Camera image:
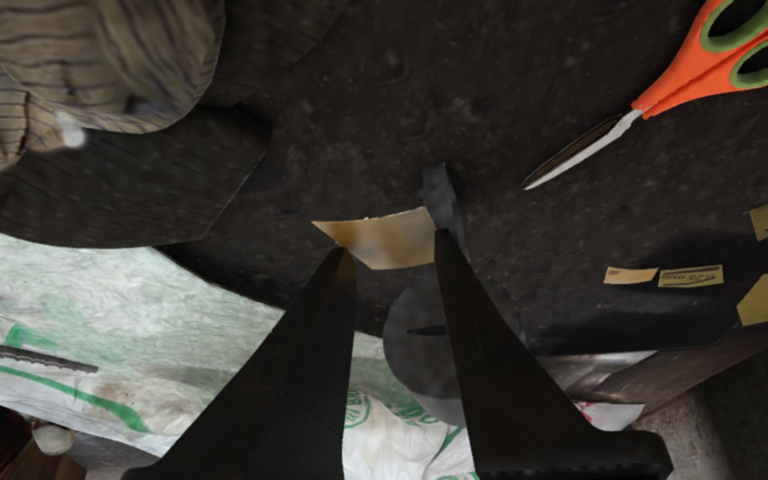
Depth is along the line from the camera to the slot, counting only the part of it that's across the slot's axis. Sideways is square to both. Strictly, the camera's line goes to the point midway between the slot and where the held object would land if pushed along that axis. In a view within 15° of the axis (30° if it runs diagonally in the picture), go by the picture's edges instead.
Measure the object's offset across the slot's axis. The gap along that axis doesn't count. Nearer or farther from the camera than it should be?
farther

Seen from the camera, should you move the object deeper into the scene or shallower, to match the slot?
Shallower

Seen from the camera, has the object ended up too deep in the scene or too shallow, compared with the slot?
Too deep

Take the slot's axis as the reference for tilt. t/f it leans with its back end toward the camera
true

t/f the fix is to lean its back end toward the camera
false

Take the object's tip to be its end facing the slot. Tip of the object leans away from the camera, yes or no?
Yes

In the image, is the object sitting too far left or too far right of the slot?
Left

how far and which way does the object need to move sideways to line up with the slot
0.7 mm right
